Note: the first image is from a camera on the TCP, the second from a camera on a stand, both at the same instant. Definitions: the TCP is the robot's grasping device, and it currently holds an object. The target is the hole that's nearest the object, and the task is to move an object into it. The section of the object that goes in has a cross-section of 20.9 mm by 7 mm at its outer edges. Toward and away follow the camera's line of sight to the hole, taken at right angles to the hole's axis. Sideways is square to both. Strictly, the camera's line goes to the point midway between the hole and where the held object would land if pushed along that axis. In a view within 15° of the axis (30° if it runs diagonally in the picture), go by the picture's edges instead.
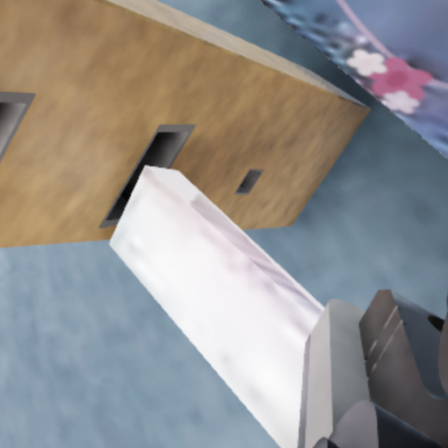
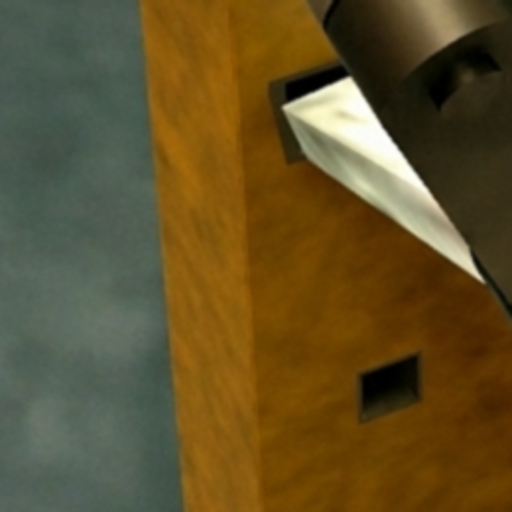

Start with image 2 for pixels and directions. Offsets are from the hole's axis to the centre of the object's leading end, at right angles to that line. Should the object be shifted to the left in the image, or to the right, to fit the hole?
It should be shifted to the right.

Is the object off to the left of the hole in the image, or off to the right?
It's off to the left.

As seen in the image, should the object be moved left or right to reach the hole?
Right

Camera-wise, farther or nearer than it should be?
Nearer

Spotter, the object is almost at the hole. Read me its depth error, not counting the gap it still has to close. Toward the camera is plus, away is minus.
+5.2 mm

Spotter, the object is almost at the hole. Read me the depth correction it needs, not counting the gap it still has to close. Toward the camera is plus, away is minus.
-5.2 mm

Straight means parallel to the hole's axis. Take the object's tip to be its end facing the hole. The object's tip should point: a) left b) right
b

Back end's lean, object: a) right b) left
a

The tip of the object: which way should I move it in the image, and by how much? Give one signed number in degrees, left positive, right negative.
-12°

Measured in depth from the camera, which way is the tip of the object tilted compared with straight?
Away from the camera
